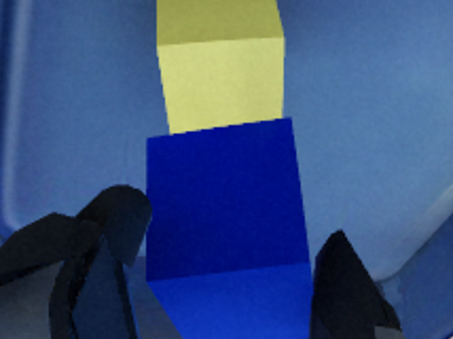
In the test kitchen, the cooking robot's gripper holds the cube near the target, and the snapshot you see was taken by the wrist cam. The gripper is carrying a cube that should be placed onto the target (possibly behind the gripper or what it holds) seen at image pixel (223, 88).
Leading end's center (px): [233, 179]
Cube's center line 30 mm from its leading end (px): [242, 312]
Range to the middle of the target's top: 15.4 cm
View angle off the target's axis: 42°
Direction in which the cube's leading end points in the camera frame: [-0.05, -0.93, 0.36]
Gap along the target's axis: 26.3 mm
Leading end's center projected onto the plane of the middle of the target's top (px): [224, 94]
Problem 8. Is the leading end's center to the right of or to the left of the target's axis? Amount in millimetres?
Right, 0.1 mm
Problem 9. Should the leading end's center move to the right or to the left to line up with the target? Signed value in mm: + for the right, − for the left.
-0.1
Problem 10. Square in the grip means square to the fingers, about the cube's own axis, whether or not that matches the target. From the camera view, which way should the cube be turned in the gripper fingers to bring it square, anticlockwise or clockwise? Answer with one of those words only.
clockwise
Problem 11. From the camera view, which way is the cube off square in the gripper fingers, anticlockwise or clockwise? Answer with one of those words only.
anticlockwise
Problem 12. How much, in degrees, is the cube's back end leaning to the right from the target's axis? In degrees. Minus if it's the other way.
-1
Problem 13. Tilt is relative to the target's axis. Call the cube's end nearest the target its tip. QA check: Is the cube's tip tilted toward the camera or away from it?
The tip is tilted 6° toward the camera.
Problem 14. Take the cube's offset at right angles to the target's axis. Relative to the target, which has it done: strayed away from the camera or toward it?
away
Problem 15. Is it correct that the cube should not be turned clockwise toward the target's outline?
No
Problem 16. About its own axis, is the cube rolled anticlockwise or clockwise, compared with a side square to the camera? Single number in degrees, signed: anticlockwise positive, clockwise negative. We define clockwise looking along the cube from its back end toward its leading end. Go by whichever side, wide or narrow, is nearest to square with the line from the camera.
7
